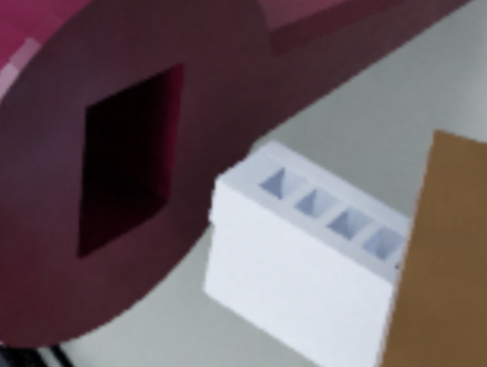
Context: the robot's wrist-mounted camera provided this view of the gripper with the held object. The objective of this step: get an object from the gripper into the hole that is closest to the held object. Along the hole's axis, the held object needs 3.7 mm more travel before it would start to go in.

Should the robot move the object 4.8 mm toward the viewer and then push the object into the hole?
No. Tilt the object's back end 3.1° toward the viewer, pivoting on its leading end. Then make that move, and slide it straight in.
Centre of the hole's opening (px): [130, 161]
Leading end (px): [233, 213]
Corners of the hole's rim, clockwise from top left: [85, 106], [185, 60], [168, 208], [76, 261]
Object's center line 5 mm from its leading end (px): [311, 261]
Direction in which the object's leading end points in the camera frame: [-0.84, -0.47, 0.25]
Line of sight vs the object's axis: 66.0°
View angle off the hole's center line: 57.6°
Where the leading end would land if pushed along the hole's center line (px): [179, 180]
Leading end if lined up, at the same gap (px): [189, 197]
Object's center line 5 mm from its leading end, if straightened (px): [310, 260]
